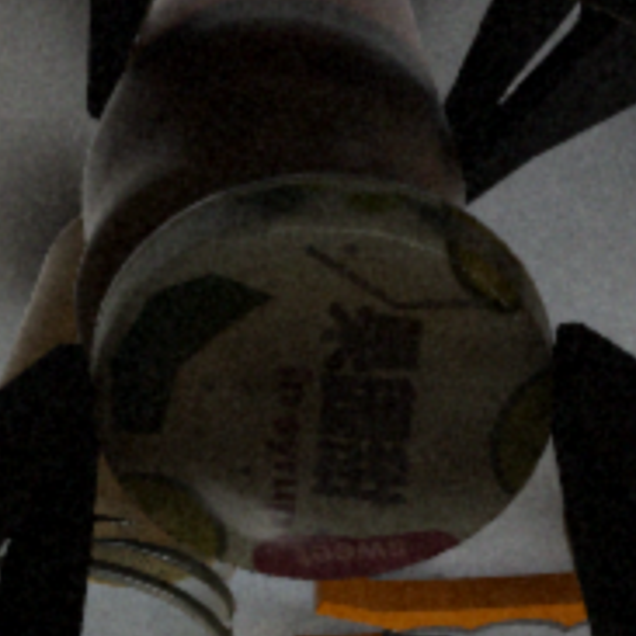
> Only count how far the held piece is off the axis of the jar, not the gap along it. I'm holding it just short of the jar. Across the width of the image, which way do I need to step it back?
To the left.
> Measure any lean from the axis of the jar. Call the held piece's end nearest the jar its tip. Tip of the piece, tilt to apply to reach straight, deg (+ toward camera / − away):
6.6°
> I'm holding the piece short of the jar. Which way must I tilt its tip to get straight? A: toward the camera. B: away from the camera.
A
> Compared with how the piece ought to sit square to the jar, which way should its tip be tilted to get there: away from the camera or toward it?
Toward it
